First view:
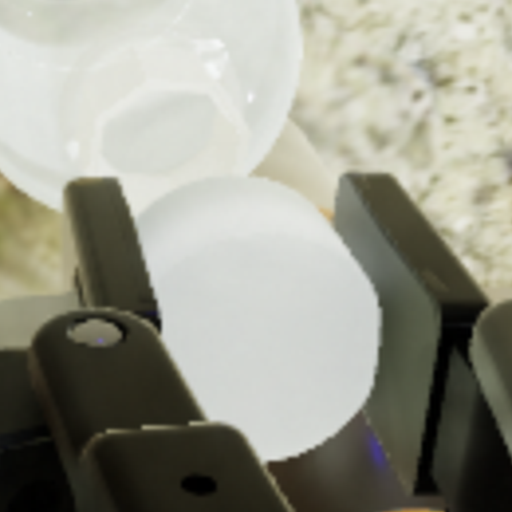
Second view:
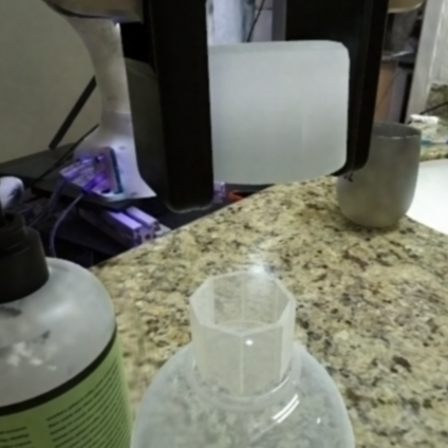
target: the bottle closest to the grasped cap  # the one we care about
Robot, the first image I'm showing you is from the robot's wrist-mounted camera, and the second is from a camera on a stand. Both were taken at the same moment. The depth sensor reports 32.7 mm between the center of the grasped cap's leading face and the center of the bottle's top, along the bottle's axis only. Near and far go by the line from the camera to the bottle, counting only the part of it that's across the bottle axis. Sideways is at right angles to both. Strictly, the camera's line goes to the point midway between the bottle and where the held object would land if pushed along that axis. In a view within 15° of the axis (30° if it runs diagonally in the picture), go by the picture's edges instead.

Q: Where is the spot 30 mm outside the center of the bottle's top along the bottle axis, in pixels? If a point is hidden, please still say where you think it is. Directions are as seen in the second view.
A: (243, 170)
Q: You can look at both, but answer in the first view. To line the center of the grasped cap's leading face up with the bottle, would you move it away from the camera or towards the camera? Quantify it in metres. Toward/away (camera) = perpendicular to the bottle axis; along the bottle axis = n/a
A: 0.004 m towards
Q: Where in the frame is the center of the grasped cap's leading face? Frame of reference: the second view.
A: (262, 161)
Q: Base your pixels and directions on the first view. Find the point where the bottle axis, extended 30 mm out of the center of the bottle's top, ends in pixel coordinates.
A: (207, 247)
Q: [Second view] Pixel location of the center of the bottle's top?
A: (242, 299)
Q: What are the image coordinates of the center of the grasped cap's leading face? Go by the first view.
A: (224, 287)
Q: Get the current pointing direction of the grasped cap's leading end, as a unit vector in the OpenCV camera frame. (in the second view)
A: [0.04, 0.93, 0.37]
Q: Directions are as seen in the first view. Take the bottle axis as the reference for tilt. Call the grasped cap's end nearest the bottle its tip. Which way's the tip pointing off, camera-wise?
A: Away from the camera.
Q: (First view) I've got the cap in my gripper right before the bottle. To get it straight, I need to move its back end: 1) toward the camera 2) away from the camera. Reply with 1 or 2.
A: 2
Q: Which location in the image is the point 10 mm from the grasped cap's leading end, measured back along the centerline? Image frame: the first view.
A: (241, 321)
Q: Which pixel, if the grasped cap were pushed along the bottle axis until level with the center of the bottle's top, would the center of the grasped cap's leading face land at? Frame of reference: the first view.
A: (179, 182)
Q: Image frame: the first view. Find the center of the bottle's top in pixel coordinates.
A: (168, 156)
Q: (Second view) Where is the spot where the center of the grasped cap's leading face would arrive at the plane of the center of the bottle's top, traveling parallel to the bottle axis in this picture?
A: (258, 307)
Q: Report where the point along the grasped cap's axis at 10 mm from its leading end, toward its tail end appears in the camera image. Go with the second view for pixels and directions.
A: (261, 103)
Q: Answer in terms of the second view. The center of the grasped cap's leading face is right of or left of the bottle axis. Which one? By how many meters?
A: 0.004 m right
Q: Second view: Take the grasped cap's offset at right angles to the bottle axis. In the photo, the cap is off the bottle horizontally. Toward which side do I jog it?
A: The left side
